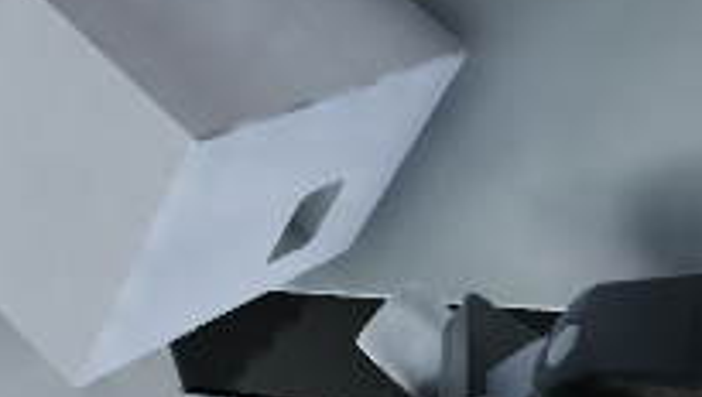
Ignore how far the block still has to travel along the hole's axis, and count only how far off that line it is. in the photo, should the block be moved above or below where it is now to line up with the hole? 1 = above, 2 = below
1
